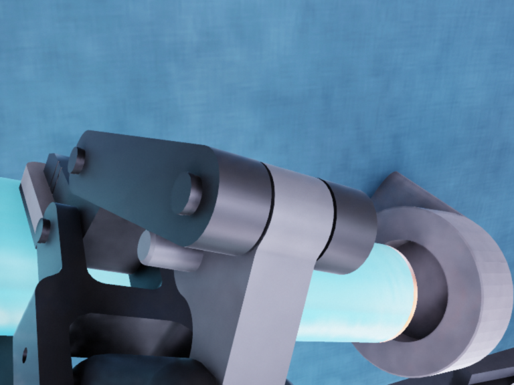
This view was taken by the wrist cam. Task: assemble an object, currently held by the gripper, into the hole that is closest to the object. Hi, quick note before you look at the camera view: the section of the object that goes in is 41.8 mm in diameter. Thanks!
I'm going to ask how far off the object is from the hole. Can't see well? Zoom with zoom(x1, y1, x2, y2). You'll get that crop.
zoom(270, 155, 500, 385)
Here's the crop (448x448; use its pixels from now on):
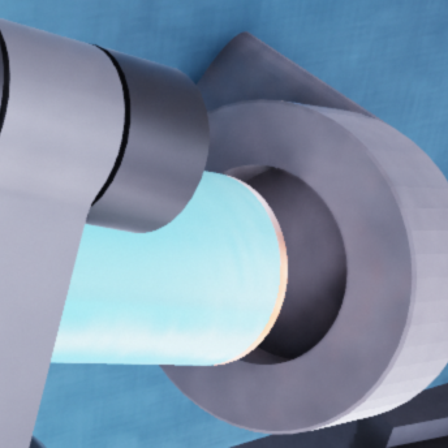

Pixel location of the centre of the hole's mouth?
(255, 263)

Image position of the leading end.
(210, 268)

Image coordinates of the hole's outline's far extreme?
(174, 266)

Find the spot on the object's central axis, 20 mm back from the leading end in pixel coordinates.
(148, 262)

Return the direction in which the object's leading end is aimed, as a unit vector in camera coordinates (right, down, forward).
[0.77, 0.17, 0.61]

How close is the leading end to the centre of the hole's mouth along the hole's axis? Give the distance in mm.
18.3 mm

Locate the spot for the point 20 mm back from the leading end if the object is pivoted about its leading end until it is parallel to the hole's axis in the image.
(155, 270)

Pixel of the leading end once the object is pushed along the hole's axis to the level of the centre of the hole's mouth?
(254, 266)

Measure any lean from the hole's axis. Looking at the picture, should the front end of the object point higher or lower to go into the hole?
higher

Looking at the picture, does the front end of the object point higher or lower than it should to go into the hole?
lower

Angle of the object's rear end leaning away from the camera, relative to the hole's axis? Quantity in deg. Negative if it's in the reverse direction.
5

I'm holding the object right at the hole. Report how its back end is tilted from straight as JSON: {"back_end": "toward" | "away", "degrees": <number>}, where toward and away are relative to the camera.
{"back_end": "away", "degrees": 5}
